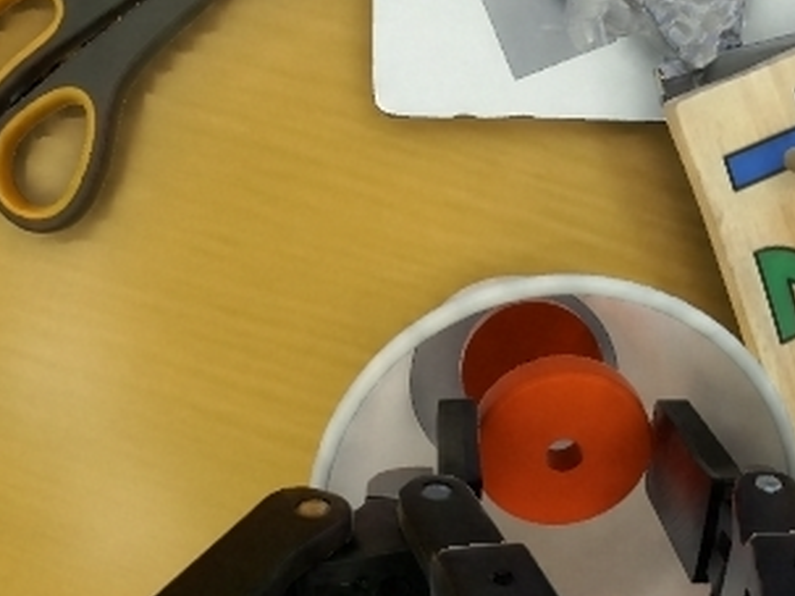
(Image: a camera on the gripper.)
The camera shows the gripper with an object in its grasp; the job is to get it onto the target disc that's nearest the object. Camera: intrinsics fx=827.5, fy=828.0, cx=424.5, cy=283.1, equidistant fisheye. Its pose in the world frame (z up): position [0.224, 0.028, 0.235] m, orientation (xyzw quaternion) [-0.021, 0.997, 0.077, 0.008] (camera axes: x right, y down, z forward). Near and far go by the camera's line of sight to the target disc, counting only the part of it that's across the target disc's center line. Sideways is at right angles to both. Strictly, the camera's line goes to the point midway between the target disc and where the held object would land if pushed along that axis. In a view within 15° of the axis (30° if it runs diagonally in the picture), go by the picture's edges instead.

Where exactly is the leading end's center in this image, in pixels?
(558, 431)
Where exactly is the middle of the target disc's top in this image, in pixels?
(533, 373)
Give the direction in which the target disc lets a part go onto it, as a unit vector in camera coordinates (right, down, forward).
[0.02, -0.15, 0.99]
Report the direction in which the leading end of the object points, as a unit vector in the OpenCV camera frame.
[0.01, -0.36, 0.93]
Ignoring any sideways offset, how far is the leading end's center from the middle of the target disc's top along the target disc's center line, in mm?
40.2 mm
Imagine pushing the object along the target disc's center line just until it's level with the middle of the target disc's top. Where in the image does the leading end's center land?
(537, 380)
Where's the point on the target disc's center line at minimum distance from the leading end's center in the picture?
(553, 422)
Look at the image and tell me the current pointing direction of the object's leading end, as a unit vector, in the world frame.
[0.01, -0.21, -0.98]
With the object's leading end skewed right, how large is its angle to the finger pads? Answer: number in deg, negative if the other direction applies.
0
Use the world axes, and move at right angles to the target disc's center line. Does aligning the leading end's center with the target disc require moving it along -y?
yes
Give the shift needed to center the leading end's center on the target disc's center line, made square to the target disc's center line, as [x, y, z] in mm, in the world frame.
[1.1, -1.8, 0.0]
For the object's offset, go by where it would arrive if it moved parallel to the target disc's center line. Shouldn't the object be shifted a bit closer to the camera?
Yes
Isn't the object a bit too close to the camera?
No
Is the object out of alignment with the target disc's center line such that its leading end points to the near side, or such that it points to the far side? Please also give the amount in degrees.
near side, 11 deg
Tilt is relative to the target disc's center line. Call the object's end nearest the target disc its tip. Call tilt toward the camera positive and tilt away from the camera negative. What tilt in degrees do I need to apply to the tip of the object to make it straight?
-11°
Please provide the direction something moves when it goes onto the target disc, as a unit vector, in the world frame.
[0.00, 0.00, -1.00]
